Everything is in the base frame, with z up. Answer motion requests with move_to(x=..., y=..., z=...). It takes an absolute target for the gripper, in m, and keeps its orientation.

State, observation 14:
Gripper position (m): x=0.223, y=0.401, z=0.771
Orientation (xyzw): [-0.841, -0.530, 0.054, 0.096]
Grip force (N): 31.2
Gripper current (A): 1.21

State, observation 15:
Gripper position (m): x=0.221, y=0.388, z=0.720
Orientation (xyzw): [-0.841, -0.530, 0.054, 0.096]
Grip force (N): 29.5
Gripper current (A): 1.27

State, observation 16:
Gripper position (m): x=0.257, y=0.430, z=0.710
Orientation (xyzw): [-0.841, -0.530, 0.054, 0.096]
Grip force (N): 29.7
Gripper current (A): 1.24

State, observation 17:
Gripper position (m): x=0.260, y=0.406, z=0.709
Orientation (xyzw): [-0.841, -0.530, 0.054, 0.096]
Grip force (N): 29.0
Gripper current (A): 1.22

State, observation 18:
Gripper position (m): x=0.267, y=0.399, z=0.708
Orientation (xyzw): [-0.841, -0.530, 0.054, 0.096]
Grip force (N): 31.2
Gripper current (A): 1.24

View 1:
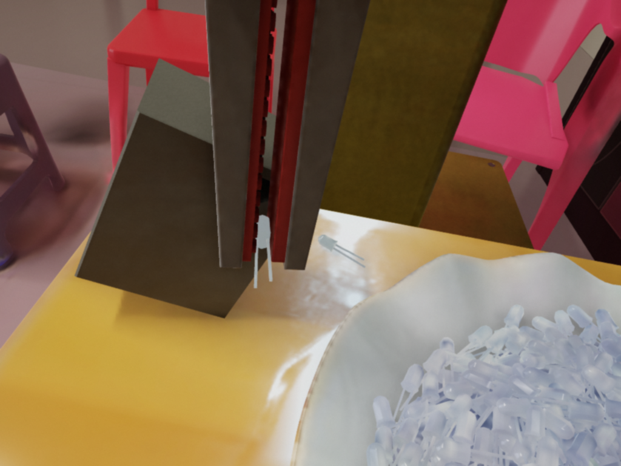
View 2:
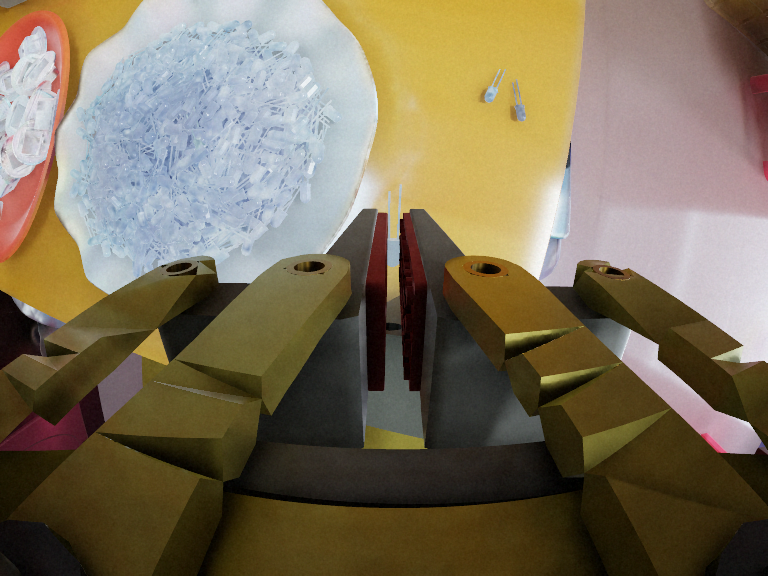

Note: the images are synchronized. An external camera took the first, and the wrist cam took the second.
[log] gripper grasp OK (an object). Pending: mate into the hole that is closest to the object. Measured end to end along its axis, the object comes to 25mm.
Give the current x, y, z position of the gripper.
x=0.267, y=0.399, z=0.708

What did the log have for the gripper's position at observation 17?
x=0.260, y=0.406, z=0.709
